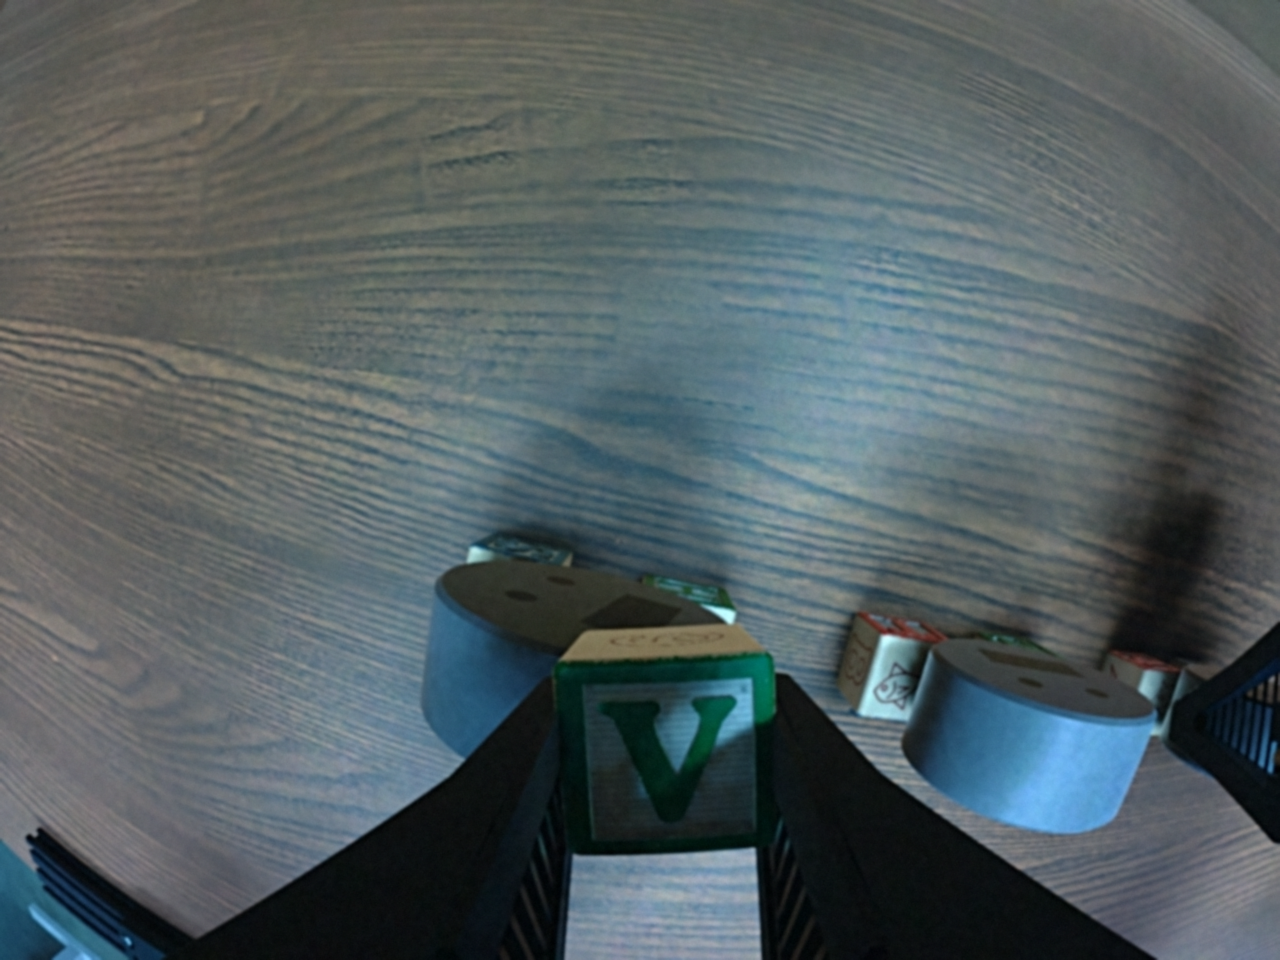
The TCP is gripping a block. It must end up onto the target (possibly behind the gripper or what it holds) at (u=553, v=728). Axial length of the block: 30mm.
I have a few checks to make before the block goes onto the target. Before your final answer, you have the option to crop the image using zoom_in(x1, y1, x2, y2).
zoom_in(340, 390, 910, 960)
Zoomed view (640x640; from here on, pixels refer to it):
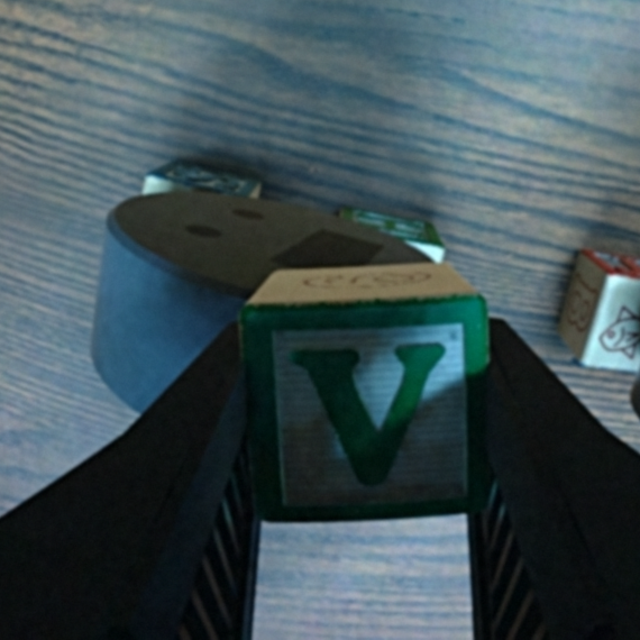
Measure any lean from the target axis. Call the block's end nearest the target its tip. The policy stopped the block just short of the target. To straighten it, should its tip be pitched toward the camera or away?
Its tip should be pitched toward the camera.
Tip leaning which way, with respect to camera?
Away from the camera.
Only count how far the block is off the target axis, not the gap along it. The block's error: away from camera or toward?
Toward the camera.
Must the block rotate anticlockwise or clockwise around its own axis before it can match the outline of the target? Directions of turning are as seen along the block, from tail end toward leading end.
Clockwise
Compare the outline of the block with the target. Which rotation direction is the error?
Counterclockwise
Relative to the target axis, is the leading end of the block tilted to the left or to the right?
Right
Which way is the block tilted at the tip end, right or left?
Right
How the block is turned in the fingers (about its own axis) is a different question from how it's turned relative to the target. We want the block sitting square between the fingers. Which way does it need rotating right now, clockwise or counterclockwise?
It needs rotating clockwise, by 2°.
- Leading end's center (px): (365, 354)
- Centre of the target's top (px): (239, 380)
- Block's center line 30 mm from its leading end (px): (367, 418)
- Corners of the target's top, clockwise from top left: (204, 284), (306, 307), (272, 464), (179, 442)
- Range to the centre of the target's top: 12.0 cm
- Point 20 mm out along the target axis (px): (217, 438)
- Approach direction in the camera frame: [0.03, -0.04, 1.00]
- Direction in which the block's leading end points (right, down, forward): [0.03, 0.11, 0.99]
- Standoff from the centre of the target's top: 4.1 mm
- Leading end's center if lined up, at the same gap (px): (235, 390)
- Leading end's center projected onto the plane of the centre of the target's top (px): (364, 345)
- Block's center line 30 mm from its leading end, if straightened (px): (368, 452)
